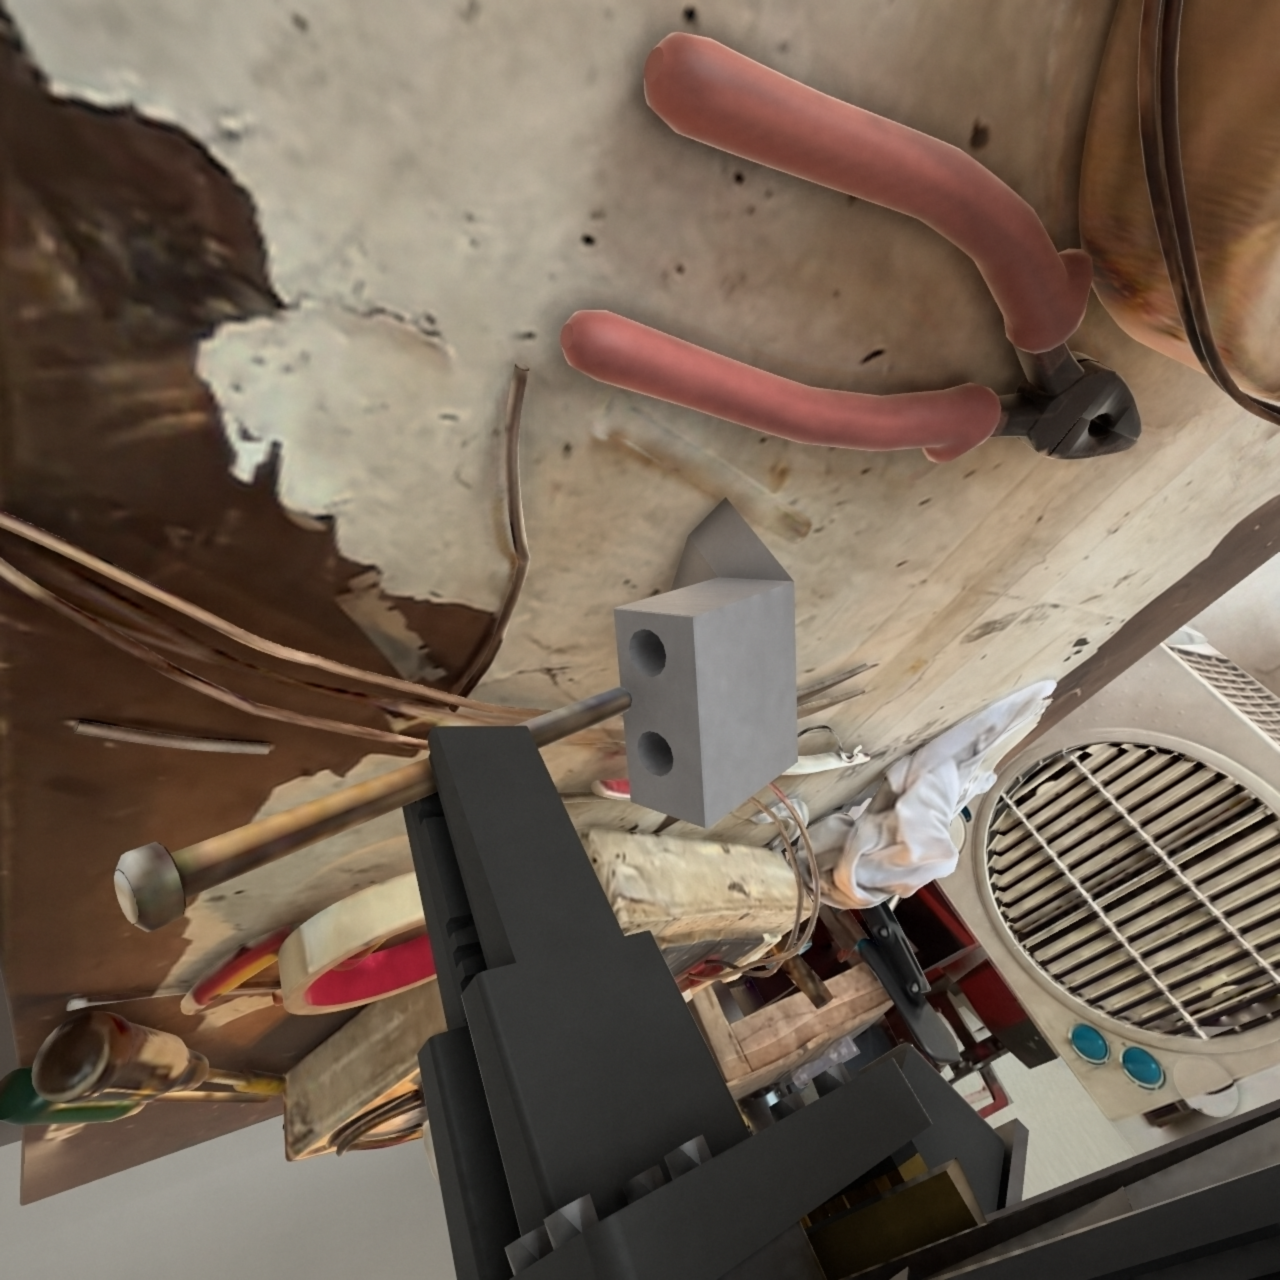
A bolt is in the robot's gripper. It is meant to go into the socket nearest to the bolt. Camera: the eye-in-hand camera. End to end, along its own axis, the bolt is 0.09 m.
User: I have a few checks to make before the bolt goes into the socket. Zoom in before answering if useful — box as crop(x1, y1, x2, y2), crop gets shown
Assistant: crop(540, 570, 770, 800)
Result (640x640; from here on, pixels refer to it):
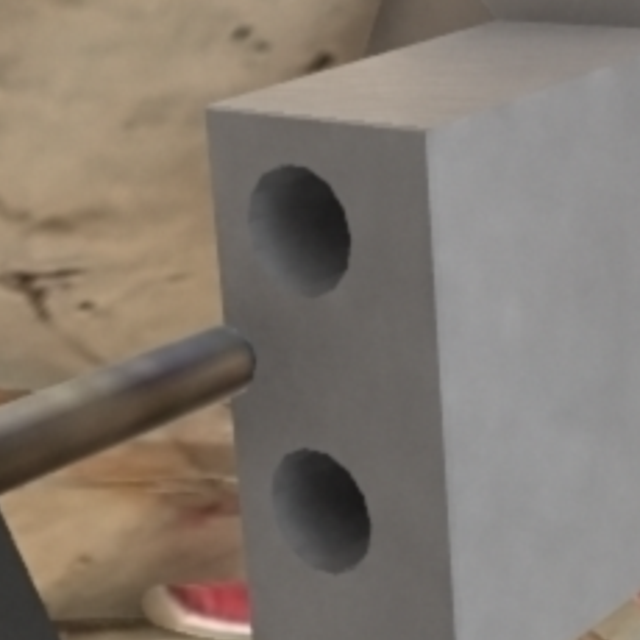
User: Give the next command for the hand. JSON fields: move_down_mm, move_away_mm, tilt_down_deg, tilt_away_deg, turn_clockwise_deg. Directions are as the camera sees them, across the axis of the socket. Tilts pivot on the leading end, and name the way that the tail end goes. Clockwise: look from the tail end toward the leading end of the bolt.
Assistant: {"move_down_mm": -7.1, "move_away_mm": -4.0, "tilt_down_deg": 2, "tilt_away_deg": 6, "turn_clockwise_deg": 0}
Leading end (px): [235, 356]
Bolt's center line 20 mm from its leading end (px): [57, 427]
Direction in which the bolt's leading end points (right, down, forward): [0.59, -0.17, 0.79]
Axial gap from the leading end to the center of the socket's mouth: 7.6 mm
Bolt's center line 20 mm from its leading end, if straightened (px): [40, 442]
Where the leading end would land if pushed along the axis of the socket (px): [299, 328]
